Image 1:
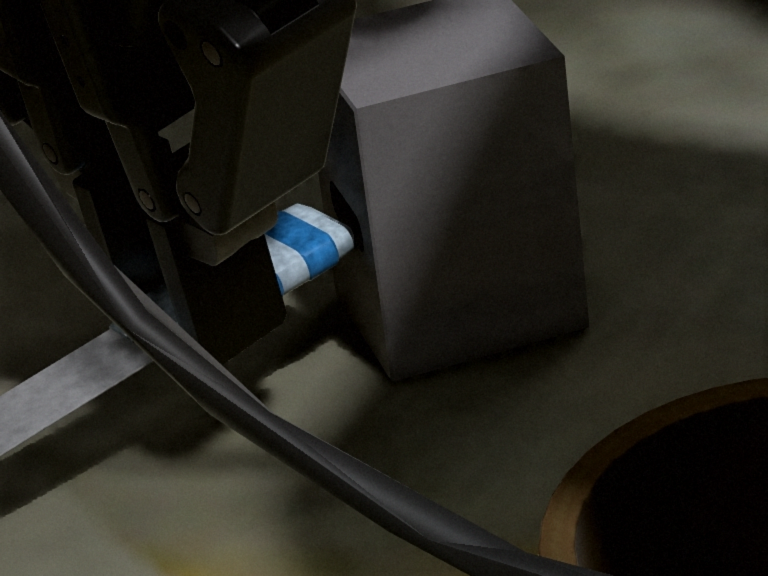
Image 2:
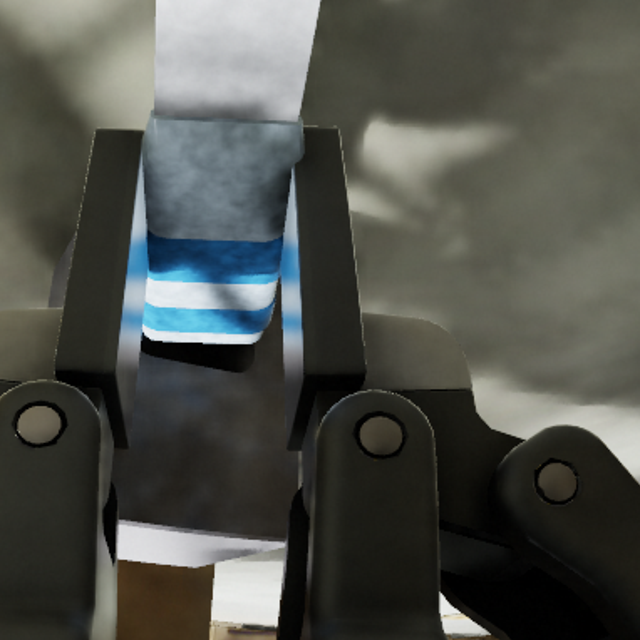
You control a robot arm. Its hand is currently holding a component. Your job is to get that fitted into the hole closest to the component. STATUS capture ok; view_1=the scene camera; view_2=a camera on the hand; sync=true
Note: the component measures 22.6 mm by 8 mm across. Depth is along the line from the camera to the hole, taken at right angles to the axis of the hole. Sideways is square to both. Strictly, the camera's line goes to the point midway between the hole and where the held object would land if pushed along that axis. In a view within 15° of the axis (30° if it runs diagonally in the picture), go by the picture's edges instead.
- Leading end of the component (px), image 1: [330, 222]
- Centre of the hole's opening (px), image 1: [346, 216]
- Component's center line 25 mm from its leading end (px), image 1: [239, 278]
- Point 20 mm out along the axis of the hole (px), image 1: [258, 239]
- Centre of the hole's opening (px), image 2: [195, 341]
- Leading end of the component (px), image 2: [202, 332]
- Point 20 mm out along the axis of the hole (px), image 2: [244, 298]
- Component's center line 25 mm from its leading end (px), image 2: [211, 249]
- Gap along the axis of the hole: 4 mm
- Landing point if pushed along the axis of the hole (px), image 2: [193, 339]
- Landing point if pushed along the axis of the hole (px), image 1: [347, 218]
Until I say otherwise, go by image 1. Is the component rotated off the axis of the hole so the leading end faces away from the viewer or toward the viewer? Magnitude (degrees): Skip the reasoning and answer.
15° away
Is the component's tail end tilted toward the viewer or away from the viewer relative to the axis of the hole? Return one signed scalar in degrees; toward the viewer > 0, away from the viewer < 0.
+15
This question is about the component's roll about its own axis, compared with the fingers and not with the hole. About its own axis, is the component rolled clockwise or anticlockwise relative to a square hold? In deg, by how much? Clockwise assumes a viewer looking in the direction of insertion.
1° anticlockwise
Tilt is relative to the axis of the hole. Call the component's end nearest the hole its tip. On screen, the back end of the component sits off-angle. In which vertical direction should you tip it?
Up
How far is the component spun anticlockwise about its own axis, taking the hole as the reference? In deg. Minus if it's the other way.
+1
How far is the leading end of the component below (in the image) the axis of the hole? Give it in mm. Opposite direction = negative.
0
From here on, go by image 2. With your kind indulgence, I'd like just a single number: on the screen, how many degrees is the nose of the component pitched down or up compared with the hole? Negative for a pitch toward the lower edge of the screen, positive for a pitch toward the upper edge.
-19°
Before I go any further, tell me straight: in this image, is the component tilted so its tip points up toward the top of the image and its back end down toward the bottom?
No
